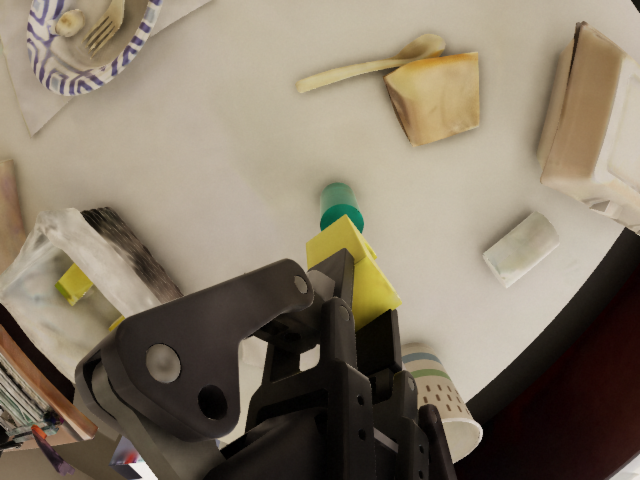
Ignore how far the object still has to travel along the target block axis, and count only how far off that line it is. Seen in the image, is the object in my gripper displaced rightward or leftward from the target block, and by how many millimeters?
Leftward, 3.0 mm

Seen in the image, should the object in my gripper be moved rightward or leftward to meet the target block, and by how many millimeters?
Rightward, 3.0 mm

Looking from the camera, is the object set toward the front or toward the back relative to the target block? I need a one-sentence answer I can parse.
It is set toward the back.

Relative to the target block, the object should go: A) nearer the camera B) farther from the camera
A

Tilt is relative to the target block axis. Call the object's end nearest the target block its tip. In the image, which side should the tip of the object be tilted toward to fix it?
Right

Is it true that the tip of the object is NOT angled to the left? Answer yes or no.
no

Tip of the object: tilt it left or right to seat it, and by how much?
Right by 5°
